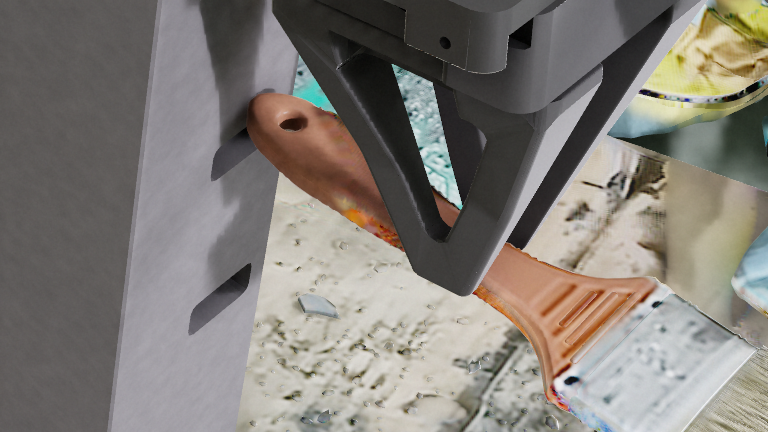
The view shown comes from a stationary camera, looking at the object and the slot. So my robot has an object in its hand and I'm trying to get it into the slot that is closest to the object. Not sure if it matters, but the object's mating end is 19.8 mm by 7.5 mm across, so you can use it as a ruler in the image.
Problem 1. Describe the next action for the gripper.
Roll the object 5° clockwise, as seen from its rear end. Shift the object 8 mm toward the bottom of the picture and 9 mm away from the viewer. Then slide it straight in.

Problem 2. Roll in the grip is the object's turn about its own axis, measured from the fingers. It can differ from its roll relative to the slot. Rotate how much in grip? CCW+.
-7°

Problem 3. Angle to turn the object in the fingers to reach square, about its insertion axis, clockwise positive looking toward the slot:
+7°
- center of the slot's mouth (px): [244, 143]
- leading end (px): [251, 105]
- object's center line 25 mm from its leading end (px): [338, 162]

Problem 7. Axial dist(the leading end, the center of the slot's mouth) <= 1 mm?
yes
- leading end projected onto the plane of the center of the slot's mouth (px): [250, 105]
